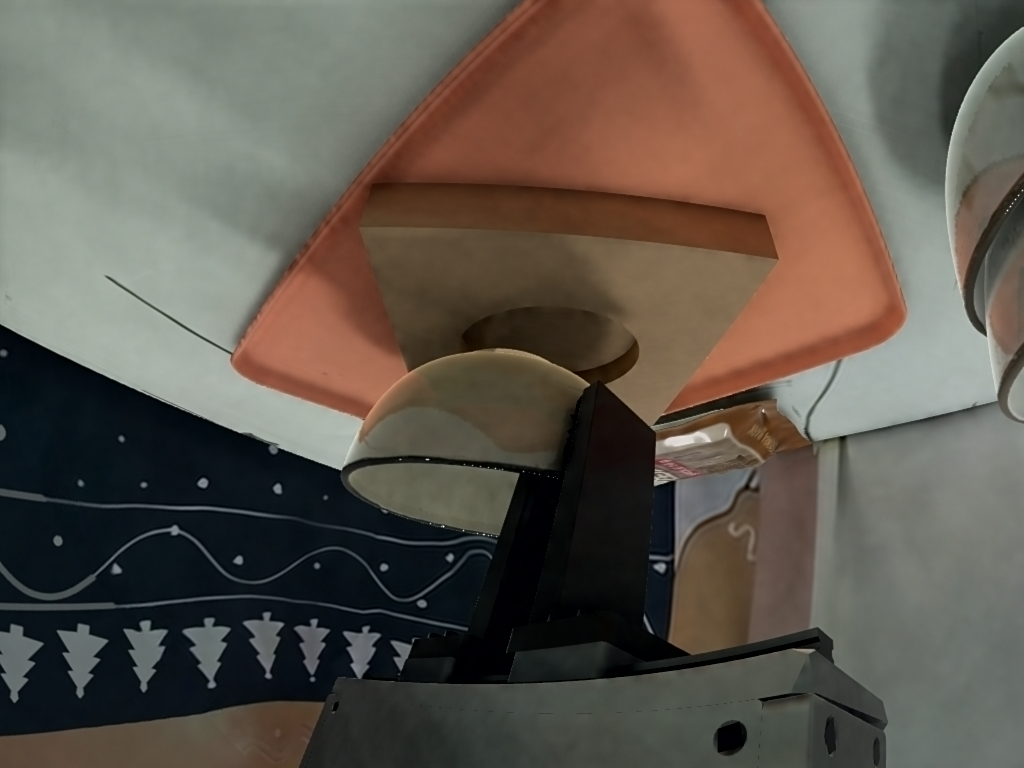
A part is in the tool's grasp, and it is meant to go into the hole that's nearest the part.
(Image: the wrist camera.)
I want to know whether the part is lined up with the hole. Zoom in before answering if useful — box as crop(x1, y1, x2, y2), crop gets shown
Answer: crop(290, 230, 750, 690)
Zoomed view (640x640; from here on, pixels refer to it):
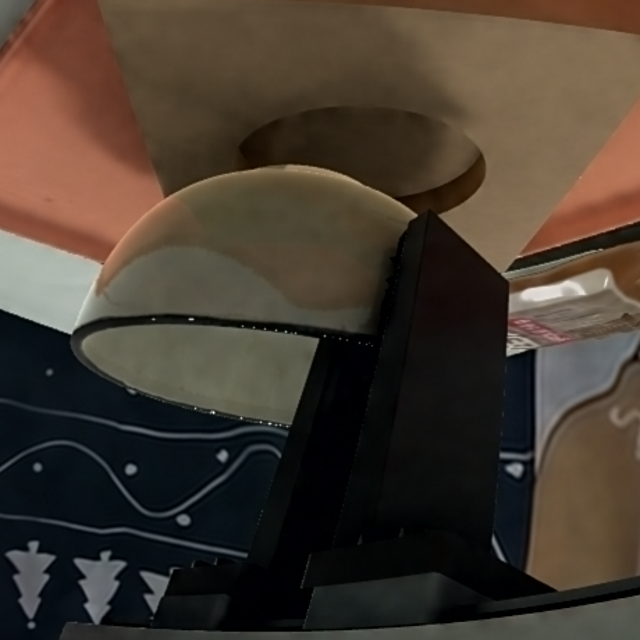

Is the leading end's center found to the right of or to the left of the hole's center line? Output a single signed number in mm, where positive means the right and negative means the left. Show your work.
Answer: Leading end at [304, 203], hole at [359, 175]
Gap along the axis ≈ 7.4 mm
Pushed straight in, it lands at [305, 181]
Its miss has a component of 53.5 px to the left
Scale that way ≈ 3.31 px/mm
Offset = 53.5 / 3.31 = 16.2 mm
Answer: -16.2

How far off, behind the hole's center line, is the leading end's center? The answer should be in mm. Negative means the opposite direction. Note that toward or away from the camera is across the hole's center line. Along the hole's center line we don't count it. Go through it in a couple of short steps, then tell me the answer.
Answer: Leading end at [304, 203], hole at [359, 175]
Gap along the axis ≈ 7.4 mm
Pushed straight in, it lands at [305, 181]
Its miss has a component of 8.4 px away from the viewer
Scale that way ≈ 1.52 px/mm
Offset = 8.4 / 1.52 = 5.5 mm
Answer: 5.5

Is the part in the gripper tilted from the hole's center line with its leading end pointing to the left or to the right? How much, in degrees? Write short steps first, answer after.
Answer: Leading end at [304, 203]
50 mm back along its center line: [283, 364]
If it were straight, that would be at [295, 367]
The difference has a component of 11.5 px to the left
At about 3.63 px/mm, that's 11.5 / 3.63 = 3.2 mm
Its back end leans asin(3.2 / 50) = 4° that way, so its leading end points to the right
Answer: right, 4 degrees

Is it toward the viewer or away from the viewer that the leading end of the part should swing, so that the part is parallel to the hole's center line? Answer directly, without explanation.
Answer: toward

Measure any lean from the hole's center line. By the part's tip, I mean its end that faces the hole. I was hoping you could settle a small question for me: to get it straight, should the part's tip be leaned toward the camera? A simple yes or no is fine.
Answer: Yes
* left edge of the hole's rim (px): [233, 170]
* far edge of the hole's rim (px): [353, 226]
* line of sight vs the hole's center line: 62 degrees
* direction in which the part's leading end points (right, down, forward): [0.11, -0.89, 0.45]
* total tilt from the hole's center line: 4 degrees
